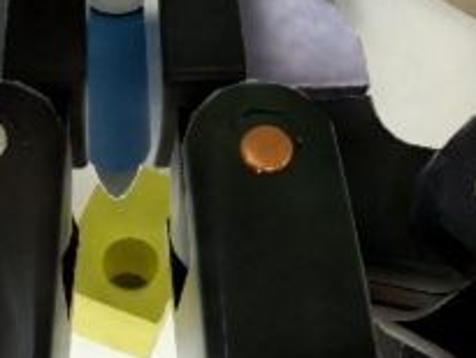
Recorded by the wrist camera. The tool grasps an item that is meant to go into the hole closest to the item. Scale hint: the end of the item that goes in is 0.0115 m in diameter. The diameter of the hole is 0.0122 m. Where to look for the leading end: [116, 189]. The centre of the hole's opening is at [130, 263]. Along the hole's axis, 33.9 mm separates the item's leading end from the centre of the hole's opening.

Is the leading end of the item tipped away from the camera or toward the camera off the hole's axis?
Toward
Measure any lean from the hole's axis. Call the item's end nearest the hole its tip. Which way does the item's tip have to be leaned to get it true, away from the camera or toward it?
Away
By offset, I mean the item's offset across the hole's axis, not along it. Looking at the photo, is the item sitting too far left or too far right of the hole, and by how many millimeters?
Too far left, 3.5 mm
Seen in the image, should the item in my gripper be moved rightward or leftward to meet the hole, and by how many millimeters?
Rightward, 3.5 mm
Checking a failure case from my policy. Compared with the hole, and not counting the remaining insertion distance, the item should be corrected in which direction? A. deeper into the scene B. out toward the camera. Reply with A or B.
B
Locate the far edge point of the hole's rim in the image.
[131, 237]
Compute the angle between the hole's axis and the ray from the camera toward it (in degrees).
17.2
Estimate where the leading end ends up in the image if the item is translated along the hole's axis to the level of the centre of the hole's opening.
[114, 247]
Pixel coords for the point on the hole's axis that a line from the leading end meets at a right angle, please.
[135, 209]
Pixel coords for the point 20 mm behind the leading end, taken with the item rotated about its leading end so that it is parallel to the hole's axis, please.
[118, 143]
